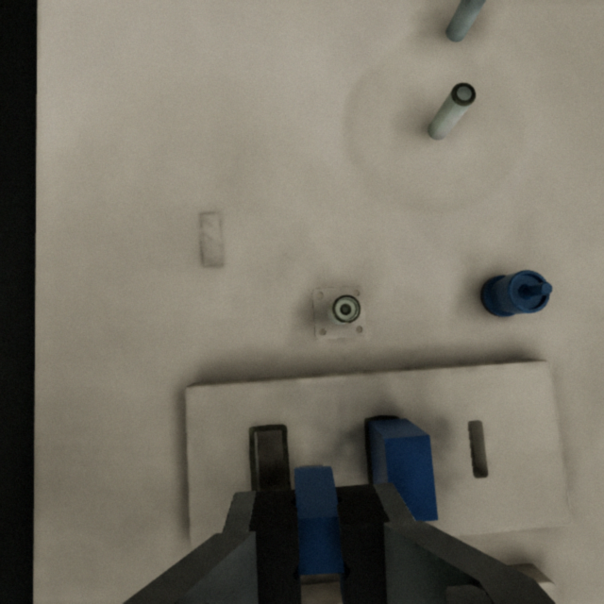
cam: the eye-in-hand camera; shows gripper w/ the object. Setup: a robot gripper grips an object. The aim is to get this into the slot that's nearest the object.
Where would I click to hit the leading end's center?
(312, 502)

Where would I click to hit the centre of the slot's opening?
(269, 465)

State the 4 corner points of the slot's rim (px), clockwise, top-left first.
(253, 431), (281, 429), (286, 499), (257, 502)

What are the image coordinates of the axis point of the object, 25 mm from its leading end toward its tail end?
(319, 541)

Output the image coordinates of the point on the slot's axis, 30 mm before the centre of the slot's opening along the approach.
(261, 518)

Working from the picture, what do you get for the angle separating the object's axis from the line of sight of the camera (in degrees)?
16 degrees

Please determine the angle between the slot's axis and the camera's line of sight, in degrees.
20 degrees

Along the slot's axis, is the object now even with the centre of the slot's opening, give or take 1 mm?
no

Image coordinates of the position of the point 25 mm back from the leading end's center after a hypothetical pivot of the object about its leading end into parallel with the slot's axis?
(321, 563)

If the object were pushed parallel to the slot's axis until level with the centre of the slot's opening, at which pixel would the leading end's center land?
(310, 486)

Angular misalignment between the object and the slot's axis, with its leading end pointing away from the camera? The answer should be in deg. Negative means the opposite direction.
9

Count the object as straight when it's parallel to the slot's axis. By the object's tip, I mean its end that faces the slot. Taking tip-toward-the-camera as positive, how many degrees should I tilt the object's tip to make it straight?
9 degrees

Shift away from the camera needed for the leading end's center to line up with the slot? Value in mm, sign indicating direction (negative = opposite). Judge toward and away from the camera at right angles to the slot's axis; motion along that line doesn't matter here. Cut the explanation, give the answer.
-6.3

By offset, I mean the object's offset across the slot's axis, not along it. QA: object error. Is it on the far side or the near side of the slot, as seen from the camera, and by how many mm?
Far side, 6.3 mm
